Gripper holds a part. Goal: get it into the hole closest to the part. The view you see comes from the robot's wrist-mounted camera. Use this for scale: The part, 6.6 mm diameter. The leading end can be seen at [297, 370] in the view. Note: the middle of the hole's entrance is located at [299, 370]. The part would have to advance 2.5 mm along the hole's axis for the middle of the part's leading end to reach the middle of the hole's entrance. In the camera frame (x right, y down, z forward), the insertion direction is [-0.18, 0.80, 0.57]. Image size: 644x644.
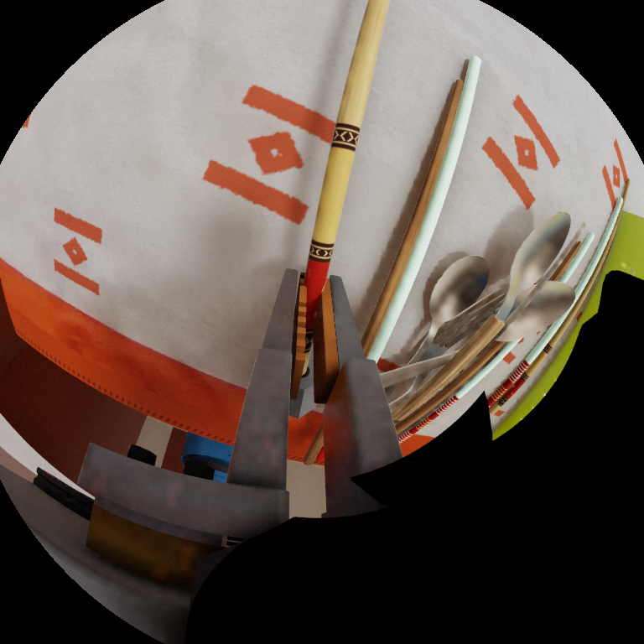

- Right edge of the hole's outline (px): [309, 371]
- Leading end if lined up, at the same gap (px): [300, 366]
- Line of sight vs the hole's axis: 43.0°
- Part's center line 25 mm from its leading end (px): [307, 318]
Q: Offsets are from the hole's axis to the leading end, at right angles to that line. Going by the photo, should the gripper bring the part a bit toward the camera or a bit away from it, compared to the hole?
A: A bit away from the camera, 3 mm.
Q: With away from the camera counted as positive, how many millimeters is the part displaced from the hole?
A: -3 mm
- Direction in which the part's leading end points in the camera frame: [-0.19, 0.81, 0.56]
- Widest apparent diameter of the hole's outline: 21 px
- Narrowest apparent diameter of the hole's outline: 15 px
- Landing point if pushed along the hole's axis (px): [296, 374]
